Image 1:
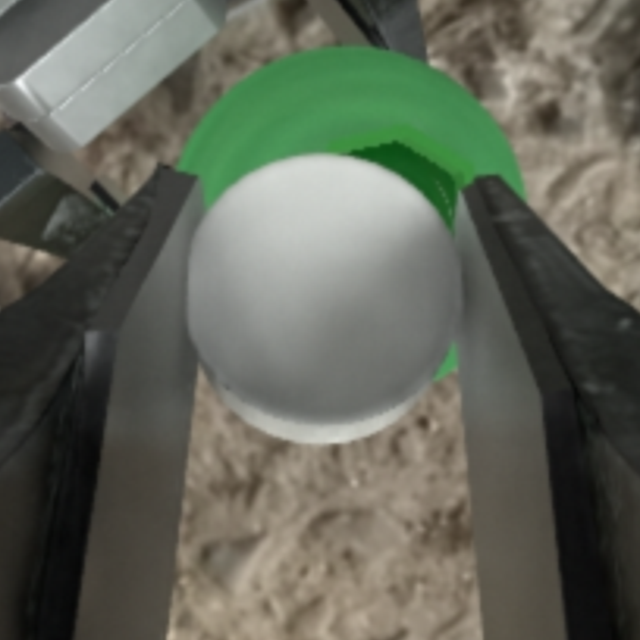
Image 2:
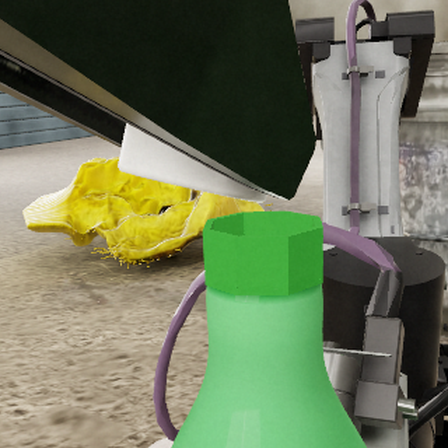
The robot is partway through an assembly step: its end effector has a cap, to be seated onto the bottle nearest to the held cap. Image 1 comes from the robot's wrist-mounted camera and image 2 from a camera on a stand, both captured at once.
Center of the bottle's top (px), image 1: [390, 222]
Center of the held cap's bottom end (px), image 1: [320, 316]
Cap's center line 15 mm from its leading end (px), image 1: [323, 283]
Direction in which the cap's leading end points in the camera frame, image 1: [-0.02, 0.32, 0.95]
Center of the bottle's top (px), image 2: [262, 222]
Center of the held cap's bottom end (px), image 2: [191, 186]
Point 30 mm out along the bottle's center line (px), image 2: [259, 63]
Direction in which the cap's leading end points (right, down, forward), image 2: [-0.22, 0.96, 0.16]
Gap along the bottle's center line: 7.4 mm
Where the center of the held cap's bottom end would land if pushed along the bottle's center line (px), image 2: [193, 223]
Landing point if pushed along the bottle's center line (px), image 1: [318, 312]
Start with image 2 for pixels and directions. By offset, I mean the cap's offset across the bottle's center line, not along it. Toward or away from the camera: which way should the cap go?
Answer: Toward the camera
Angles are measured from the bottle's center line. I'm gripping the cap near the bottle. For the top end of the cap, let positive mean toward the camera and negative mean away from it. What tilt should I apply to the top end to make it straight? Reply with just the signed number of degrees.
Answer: 8
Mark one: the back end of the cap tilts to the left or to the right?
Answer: right
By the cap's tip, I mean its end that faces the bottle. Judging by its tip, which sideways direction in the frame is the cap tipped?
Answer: Left
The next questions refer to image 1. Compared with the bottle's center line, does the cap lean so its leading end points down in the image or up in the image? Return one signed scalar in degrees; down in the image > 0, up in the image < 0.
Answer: 17
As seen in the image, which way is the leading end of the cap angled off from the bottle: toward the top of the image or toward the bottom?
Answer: bottom
